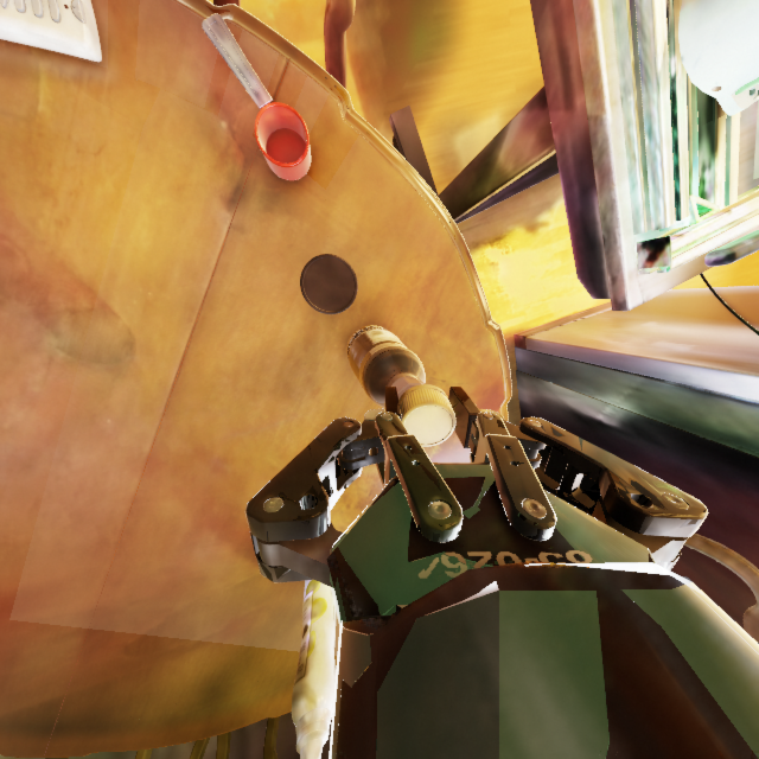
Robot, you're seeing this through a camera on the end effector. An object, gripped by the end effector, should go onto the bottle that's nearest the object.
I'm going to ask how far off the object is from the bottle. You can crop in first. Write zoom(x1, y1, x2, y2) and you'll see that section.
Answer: zoom(370, 330, 490, 450)
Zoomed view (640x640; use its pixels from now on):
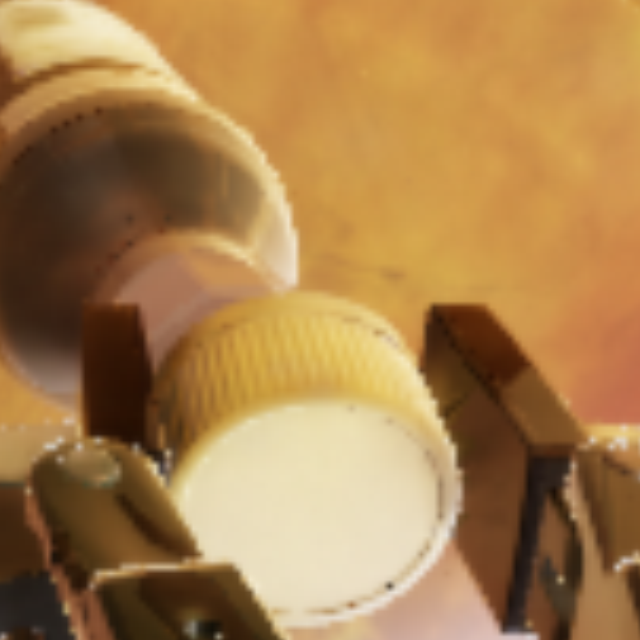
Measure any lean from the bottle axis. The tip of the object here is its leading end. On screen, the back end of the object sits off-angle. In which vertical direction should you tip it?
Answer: Up
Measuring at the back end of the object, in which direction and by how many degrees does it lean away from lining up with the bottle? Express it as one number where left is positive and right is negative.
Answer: +9°
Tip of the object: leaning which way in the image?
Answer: Right
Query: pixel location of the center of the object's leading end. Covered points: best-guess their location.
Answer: (282, 413)
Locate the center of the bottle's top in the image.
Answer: (235, 386)
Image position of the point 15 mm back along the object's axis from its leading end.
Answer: (303, 491)
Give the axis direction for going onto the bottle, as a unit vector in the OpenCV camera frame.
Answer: [-0.17, -0.28, 0.95]
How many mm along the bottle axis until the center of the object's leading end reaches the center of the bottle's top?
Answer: 7.1 mm
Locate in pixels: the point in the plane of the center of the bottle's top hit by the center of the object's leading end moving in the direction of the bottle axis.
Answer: (263, 391)
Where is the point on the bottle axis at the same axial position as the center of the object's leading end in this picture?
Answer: (253, 408)
